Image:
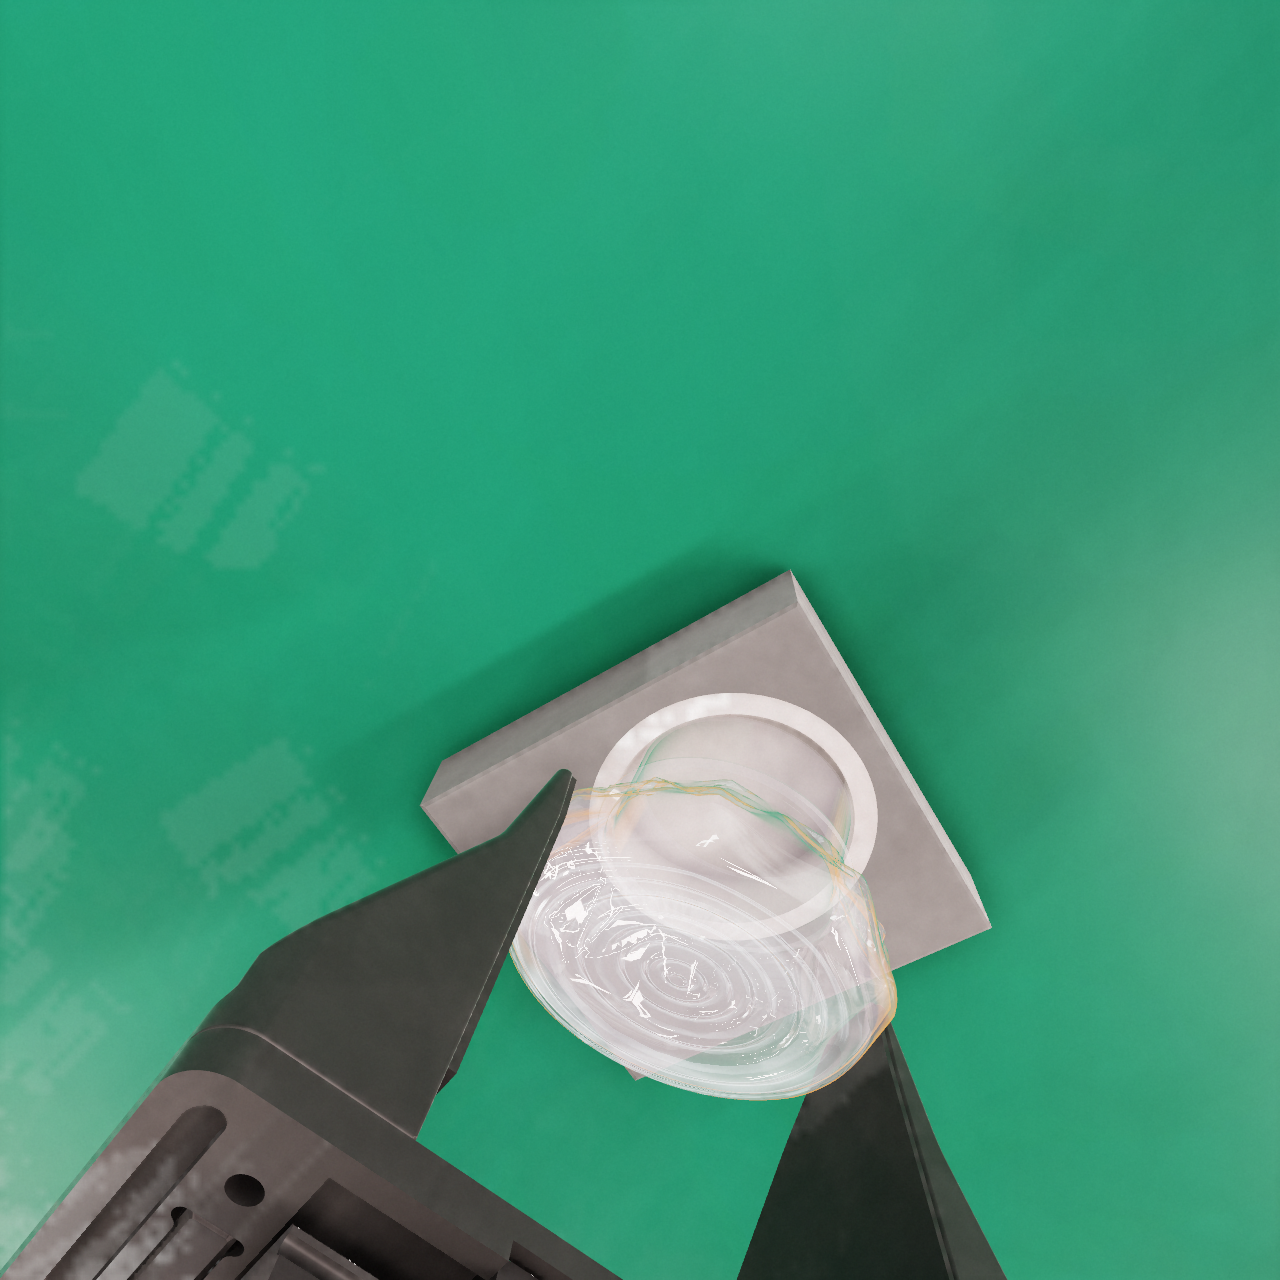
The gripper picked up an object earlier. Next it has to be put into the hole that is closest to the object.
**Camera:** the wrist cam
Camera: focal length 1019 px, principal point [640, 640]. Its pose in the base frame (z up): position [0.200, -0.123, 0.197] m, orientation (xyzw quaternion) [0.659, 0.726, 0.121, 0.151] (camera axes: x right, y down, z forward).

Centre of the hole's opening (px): [731, 823]
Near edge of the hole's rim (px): [726, 714]
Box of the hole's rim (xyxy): [611, 714, 854, 922]
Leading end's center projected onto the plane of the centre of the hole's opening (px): [740, 777]
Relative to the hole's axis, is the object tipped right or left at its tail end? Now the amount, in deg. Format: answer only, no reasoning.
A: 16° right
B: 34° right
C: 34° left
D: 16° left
D
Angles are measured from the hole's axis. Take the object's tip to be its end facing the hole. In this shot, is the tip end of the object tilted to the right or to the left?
It's tilted to the right.
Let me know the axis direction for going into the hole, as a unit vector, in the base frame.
[0.00, 0.00, -1.00]
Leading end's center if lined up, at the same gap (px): [733, 849]
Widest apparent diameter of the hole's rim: 243 px
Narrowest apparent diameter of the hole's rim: 208 px
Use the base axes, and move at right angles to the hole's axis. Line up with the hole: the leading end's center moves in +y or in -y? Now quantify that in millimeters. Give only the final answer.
-y, 0.4 mm
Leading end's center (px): [742, 802]
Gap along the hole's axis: 9.5 mm
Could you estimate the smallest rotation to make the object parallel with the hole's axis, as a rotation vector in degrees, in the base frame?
[-14, -15, 0]
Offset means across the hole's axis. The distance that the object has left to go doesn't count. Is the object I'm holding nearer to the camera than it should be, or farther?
It's nearer than it should be.
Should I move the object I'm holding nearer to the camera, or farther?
I should move it farther.
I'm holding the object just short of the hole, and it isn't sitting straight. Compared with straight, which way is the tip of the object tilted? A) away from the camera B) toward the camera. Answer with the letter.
B
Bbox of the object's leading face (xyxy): [637, 715, 852, 880]
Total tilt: 20°
